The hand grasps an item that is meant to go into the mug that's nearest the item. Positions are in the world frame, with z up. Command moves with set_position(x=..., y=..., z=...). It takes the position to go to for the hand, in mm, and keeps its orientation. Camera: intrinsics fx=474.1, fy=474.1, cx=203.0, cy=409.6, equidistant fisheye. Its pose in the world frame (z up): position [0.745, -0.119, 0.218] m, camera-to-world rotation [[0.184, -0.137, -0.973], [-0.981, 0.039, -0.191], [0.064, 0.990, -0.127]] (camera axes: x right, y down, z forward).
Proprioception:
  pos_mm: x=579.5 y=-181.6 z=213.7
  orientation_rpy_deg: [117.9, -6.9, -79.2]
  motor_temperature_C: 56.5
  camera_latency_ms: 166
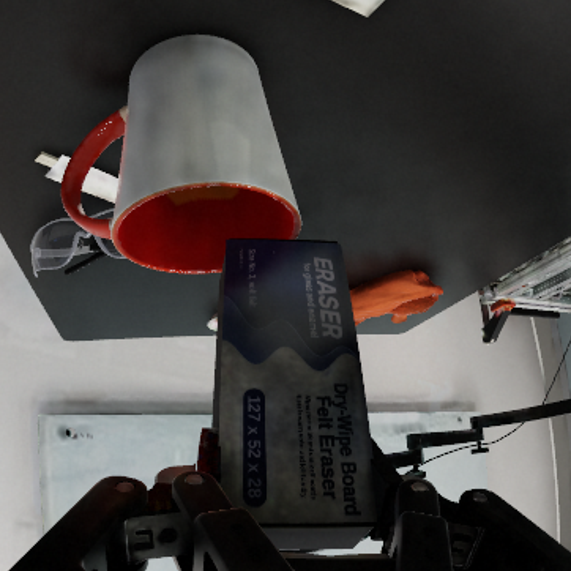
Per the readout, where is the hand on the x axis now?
579.5
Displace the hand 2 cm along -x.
set_position(x=559.5, y=-181.6, z=213.7)
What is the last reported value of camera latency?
166 ms
